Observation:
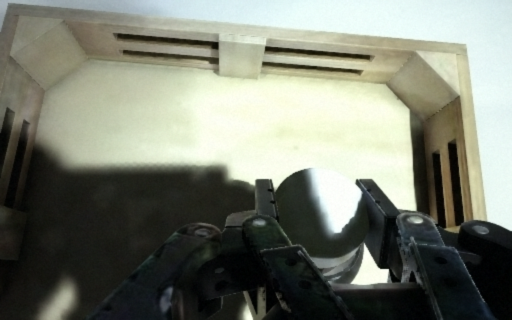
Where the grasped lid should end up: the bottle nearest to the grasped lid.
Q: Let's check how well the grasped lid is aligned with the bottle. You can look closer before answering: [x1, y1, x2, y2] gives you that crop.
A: [160, 90, 390, 320]
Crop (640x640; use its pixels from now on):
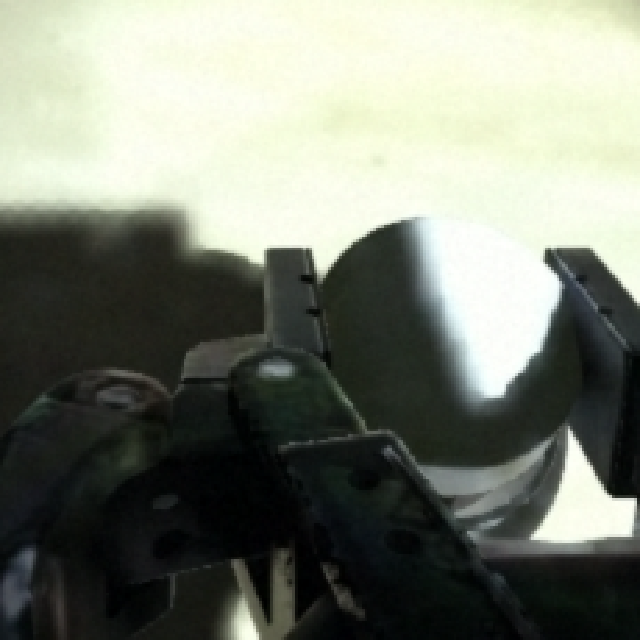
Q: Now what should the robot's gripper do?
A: Tilt the grasped lid's rear end 3 degrees right and 15 degrees toward the bottom of the picture, pivoting on its leading end. Move the grasped lid 4.7 mm right and 6.8 mm toward the bottom of the picture. Then slide it straight on.
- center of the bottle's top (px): [454, 413]
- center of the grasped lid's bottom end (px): [435, 364]
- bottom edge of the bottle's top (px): [459, 530]
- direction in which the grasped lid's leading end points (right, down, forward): [-0.02, 0.52, 0.86]
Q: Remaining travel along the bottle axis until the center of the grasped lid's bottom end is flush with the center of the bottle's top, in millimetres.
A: Can't tell exactly from nearly end-on: probably 0 to 11 mm. A side view would settle it.
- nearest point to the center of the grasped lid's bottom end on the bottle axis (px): [467, 409]
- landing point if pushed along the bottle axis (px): [423, 370]
